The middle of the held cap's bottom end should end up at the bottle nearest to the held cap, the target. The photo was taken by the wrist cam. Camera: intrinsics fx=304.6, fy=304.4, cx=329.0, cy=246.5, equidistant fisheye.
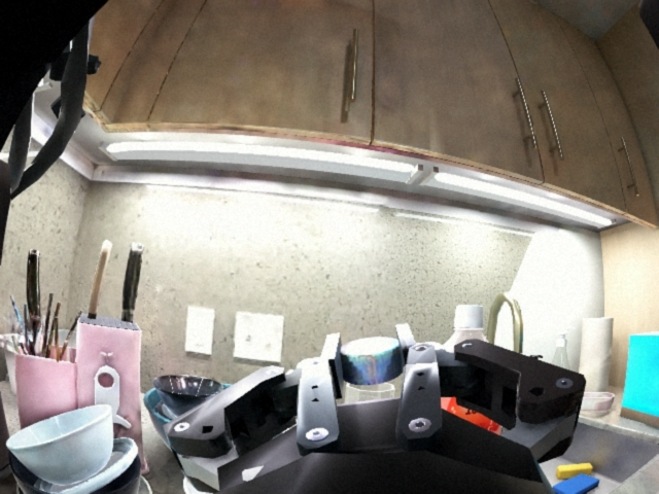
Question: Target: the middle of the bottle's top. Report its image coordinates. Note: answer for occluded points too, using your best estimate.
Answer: (370, 385)
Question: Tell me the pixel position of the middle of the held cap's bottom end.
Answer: (372, 372)
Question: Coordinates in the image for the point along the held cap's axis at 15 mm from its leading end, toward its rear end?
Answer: (369, 347)
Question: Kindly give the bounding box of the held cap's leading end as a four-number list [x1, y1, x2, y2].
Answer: [341, 361, 403, 385]
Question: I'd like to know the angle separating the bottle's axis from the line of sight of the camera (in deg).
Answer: 76 degrees
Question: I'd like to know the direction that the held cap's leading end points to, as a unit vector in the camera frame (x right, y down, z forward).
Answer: [0.14, 0.99, -0.04]
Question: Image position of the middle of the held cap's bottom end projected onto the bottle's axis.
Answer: (372, 371)
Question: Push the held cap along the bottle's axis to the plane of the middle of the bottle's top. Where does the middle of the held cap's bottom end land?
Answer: (371, 387)
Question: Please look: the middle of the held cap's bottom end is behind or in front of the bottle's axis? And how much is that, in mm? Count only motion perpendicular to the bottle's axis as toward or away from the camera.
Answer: Unclear from this view: probably between 13.0 mm in front and 2.0 mm in front. A closer look or another angle would help.
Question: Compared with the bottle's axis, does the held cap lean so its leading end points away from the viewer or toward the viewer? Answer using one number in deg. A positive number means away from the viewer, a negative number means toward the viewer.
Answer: 11
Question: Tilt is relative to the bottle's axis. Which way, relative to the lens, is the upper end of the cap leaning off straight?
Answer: Toward the lens
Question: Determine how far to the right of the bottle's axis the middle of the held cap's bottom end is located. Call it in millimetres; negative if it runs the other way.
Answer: 0.3
